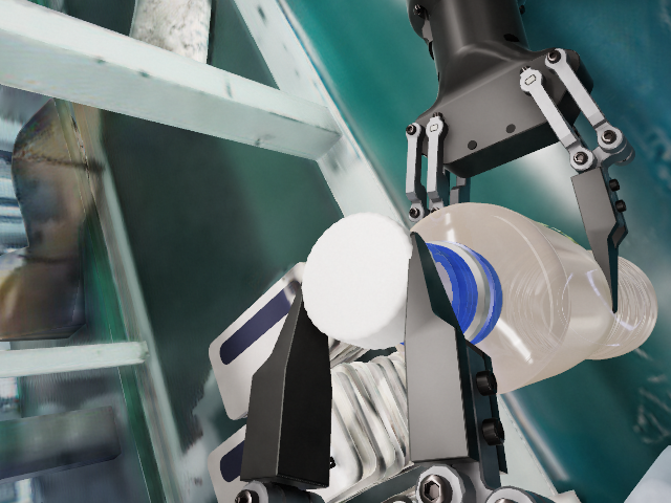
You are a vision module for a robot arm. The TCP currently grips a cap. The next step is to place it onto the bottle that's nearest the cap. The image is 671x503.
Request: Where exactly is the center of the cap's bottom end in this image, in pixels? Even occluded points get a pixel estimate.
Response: [380, 287]

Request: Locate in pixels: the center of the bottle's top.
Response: [411, 295]

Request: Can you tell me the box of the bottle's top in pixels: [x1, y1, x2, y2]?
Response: [370, 245, 458, 346]

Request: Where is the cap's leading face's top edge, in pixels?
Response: [390, 228]

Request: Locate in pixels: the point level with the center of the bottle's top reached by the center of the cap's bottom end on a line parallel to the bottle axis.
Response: [391, 287]

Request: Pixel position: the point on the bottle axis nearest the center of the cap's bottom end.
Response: [400, 294]

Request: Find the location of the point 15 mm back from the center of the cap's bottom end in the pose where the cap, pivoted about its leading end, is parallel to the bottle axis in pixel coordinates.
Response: [348, 285]

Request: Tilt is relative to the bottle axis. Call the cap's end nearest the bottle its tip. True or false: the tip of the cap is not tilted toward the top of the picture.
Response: True

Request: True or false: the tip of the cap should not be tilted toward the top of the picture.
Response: False

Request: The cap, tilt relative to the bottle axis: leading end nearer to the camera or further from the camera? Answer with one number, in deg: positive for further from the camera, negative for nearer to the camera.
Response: 3

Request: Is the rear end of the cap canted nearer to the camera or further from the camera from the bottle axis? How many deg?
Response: nearer, 3°

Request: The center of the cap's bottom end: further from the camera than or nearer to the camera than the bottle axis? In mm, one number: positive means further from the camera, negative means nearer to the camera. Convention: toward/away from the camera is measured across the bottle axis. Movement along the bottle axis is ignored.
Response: 7.1

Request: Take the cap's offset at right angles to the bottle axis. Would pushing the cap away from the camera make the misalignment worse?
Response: Yes
